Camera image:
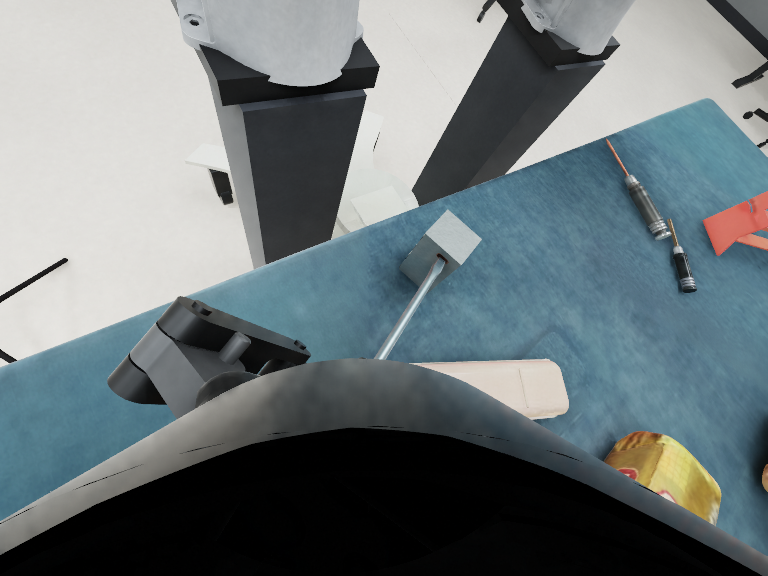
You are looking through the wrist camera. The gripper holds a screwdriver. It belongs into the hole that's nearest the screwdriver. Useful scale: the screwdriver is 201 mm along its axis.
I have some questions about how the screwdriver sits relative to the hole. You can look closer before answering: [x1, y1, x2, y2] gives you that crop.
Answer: [380, 200, 480, 300]
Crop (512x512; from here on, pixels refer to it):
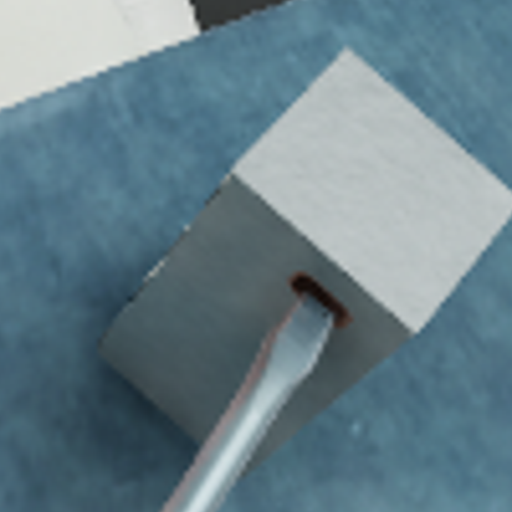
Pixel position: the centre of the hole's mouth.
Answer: [319, 300]
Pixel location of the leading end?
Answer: [319, 305]
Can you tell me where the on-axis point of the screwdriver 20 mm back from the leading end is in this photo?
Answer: [265, 392]
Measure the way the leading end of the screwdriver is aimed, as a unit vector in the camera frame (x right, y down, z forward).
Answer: [0.48, -0.66, 0.57]
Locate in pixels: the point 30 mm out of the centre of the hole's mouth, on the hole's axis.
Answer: [207, 431]
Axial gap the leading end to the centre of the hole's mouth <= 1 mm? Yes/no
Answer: yes
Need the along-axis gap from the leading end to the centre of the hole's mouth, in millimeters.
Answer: 0.7 mm
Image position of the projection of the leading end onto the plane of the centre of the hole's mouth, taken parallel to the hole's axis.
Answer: [321, 302]
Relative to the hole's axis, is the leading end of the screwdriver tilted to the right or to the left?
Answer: left
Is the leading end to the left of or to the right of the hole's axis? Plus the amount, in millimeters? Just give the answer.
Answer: right, 0.4 mm
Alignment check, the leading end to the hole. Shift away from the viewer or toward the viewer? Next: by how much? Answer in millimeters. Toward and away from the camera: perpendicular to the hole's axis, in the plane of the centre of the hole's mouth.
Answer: toward, 0.2 mm
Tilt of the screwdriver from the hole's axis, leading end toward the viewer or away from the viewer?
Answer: away
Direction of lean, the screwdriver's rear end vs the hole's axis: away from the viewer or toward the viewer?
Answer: toward
